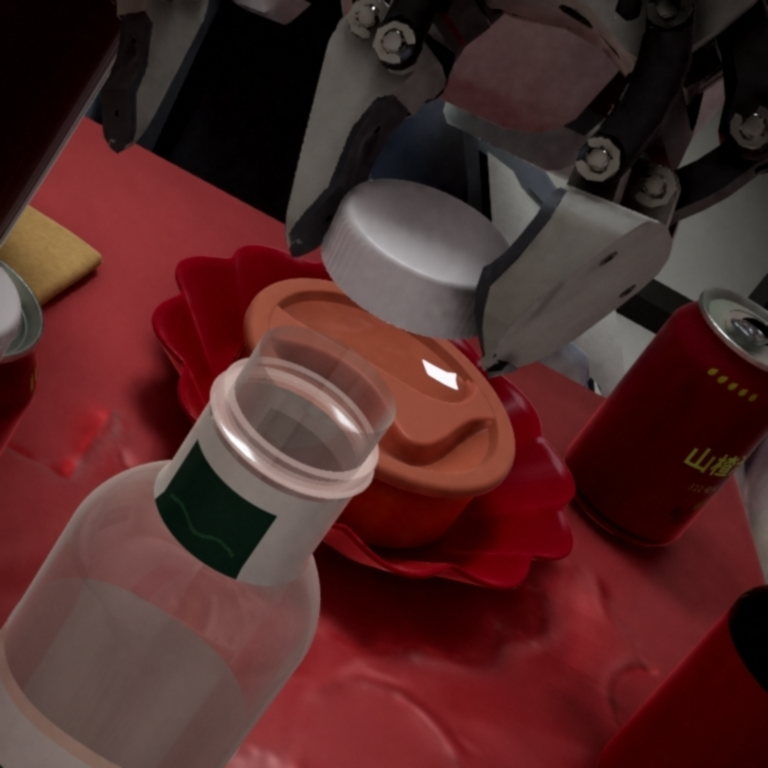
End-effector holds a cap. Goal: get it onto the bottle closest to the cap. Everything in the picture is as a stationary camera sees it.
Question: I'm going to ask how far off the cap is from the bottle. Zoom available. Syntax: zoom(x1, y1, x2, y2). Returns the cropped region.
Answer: zoom(120, 200, 550, 630)
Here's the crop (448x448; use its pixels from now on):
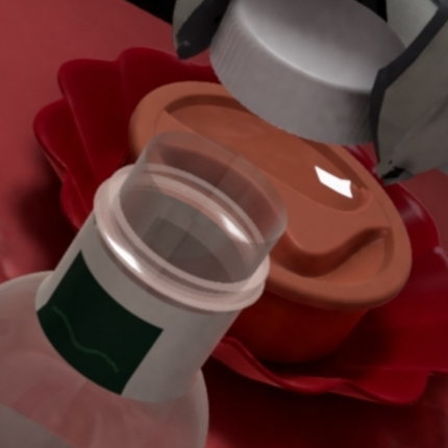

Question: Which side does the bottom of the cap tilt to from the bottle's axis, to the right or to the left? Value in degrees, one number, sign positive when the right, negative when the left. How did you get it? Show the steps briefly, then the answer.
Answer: Bottom at [301, 84]
10 mm back along its center line: [320, 45]
If it were straight, that would be at [326, 47]
The difference has a component of 6.4 px to the left
At about 4.89 px/mm, that's 6.4 / 4.89 = 1.3 mm
Its upper end leans asin(1.3 / 10) = 7° that way, so its bottom points to the right
=> 7

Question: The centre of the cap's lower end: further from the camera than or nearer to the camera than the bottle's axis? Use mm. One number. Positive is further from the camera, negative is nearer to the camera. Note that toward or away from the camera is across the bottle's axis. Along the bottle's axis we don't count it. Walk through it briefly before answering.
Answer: Bottom at [301, 84], bottle at [190, 225]
Gap along the axis ≈ 44.2 mm
Pushed straight on, it lands at [199, 234]
Its miss has a component of 2.2 px nearer to the camera
Scale that way ≈ 2.39 px/mm
Offset = 2.2 / 2.39 = 0.9 mm
=> -0.9

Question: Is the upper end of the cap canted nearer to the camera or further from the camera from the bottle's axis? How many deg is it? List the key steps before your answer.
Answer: Bottom at [301, 84]
10 mm back along its center line: [320, 45]
If it were straight, that would be at [326, 47]
The difference has a component of 1.3 px nearer to the camera
At about 2.04 px/mm, that's 1.3 / 2.04 = 0.6 mm
Its upper end leans asin(0.6 / 10) = 3° that way, so its bottom points further from the camera
=> Nearer, 3 degrees
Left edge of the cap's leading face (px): [213, 38]
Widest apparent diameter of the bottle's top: 185 px
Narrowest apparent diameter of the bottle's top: 96 px
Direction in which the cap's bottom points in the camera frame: [-0.37, 0.76, 0.54]
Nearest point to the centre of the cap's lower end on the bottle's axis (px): [291, 74]
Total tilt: 8 degrees
